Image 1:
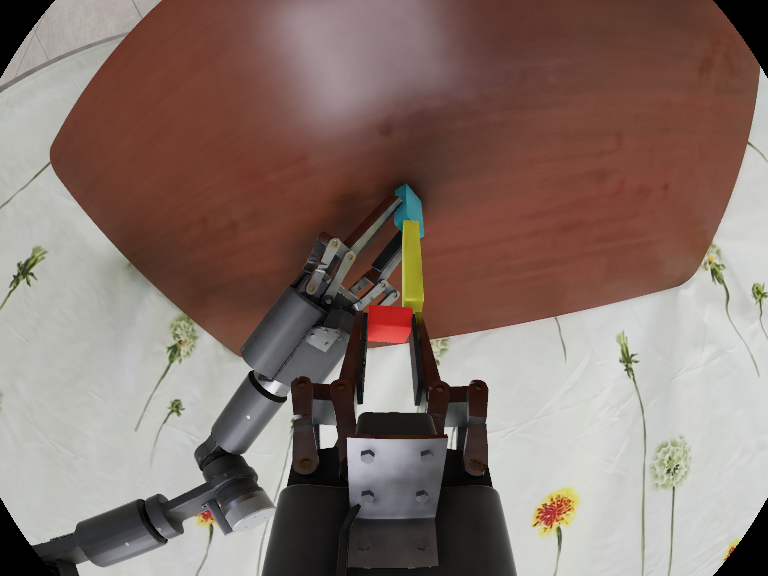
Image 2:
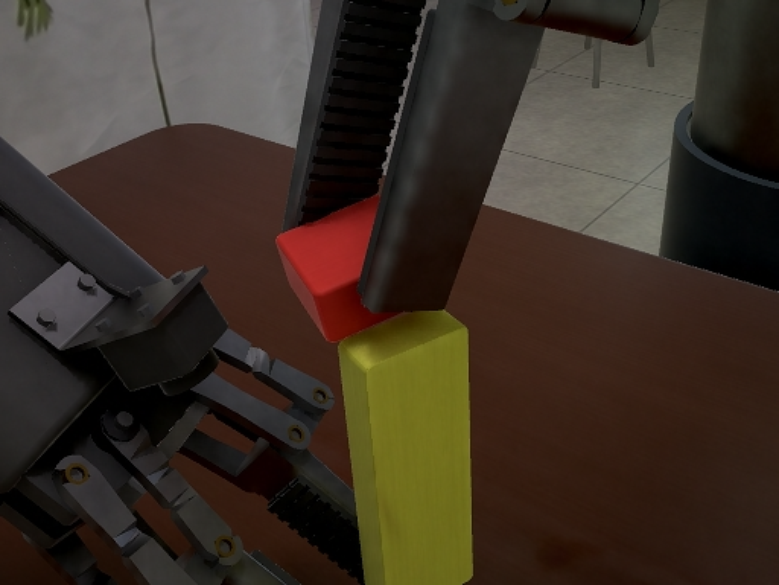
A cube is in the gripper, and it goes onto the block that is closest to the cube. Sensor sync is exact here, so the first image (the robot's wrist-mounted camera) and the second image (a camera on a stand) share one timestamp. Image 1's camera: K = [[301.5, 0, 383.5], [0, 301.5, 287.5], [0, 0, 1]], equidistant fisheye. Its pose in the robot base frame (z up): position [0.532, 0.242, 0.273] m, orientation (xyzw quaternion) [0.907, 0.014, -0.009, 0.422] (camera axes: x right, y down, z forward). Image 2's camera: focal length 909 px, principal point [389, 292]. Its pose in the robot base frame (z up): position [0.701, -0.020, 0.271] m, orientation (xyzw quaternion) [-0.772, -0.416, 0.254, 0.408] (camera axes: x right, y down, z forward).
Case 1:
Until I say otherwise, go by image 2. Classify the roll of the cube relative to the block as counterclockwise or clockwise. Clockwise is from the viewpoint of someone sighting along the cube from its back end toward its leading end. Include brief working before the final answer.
Across its leading end, its midline runs from [307, 314] to [416, 266]
Matched to the block, that would run from [311, 318] to [412, 263]
So it's rolled about 8° clockwise
Answer: Clockwise

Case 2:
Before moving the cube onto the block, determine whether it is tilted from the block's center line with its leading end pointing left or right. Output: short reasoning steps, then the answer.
Leading end at [362, 290]
10 mm back along its center line: [354, 257]
If it were straight, that would be at [360, 254]
The difference has a component of 5.7 px left
At about 4.17 px/mm, that's 5.7 / 4.17 = 1.4 mm
Its back end leans asin(1.4 / 10) = 8° that way, so its leading end points right
Answer: Right

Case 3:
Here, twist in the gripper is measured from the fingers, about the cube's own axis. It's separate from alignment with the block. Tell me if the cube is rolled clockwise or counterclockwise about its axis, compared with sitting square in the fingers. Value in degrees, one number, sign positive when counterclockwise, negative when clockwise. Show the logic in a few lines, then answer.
Across its leading end, its midline runs from [307, 314] to [416, 266]
Square in the fingers, that would run from [311, 318] to [412, 263]
So it's rolled about 7° clockwise
Answer: -7

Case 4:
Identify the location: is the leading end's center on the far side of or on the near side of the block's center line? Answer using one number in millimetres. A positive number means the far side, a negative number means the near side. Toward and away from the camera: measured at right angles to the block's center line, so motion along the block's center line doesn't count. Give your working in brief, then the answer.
Image 2: leading end at [362, 290], block at [403, 332]
Image 1: leading end at [387, 314], block at [412, 311]
Let g be the gap along the axis, d the offset away from image 2's camera, and s the offset to the right in image 2
s ≈ -8.9 mm
In image 2 it looks 10.9 mm out along the axis: 0.82 g + 0.58 d + 0.01 s = 10.9
In image 1 it looks 1.6 mm out along the axis: 0.81 g - 0.34 d - 0.47 s = 1.6
Solving: g = 3.0 mm, d = 14.7 mm
Answer: +14.7

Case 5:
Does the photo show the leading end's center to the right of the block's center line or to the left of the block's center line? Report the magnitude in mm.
Left, 8.9 mm

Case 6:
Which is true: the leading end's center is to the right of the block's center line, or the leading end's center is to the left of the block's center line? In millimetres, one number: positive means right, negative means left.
-8.9

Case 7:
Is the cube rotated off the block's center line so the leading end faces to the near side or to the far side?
Far side

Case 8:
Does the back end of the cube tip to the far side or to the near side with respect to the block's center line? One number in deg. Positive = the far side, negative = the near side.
-5
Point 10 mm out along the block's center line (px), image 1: [412, 323]
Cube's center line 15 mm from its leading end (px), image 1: [387, 334]
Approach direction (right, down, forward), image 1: [0.03, -0.76, 0.64]
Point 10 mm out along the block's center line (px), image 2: [401, 296]
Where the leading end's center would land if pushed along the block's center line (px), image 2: [363, 300]
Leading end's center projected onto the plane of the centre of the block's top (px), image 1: [388, 311]
